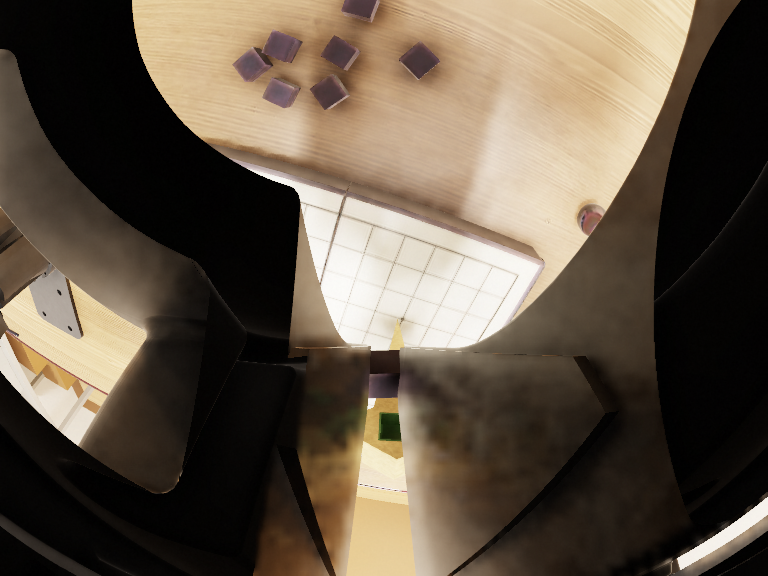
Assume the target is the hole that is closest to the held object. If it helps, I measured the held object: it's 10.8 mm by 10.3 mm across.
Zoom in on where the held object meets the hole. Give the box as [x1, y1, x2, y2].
[340, 350, 480, 490]
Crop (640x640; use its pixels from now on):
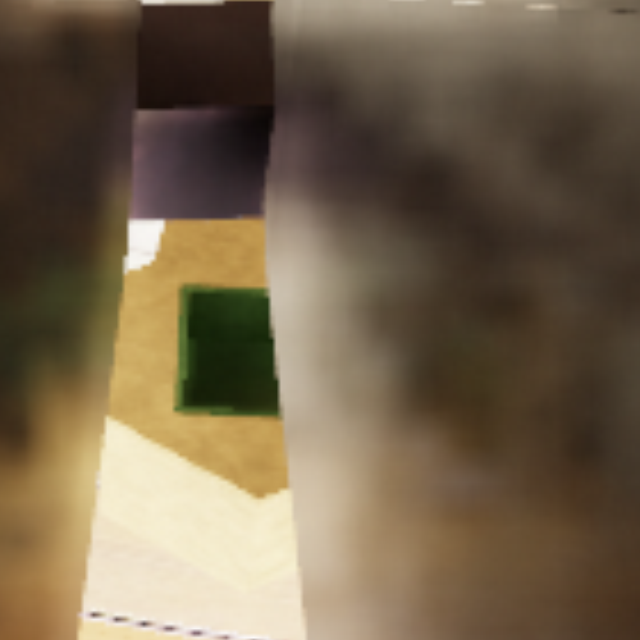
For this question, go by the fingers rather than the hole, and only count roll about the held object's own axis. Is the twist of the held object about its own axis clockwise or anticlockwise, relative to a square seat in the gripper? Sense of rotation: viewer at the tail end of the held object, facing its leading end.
Anticlockwise
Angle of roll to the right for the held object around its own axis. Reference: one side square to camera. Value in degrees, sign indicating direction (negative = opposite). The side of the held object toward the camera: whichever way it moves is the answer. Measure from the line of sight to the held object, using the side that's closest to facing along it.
9.0
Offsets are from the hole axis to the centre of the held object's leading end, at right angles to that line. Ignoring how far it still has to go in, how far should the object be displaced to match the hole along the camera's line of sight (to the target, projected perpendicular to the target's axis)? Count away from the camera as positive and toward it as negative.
-3.5 mm
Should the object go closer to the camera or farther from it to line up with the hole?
Closer
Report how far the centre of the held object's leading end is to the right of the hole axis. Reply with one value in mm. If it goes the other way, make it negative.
-6.4
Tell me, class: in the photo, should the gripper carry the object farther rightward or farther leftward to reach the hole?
It should carry it farther rightward.
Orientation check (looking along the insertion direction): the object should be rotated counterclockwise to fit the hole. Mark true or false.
False
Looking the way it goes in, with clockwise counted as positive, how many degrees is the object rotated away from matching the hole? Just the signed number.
-7.3
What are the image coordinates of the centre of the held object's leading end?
[193, 166]
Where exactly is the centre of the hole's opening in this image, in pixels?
[261, 351]
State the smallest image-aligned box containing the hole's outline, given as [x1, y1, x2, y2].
[183, 291, 338, 413]
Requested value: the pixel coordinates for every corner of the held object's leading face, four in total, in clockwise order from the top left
[112, 115], [260, 112], [279, 218], [121, 223]
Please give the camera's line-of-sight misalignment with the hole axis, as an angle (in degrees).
34.9 degrees
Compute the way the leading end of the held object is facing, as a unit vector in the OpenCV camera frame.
[-0.06, 0.85, 0.52]
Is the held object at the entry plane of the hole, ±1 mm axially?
No
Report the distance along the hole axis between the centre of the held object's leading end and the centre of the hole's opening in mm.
17.0 mm
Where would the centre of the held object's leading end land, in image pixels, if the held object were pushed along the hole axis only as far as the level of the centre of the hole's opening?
[183, 306]
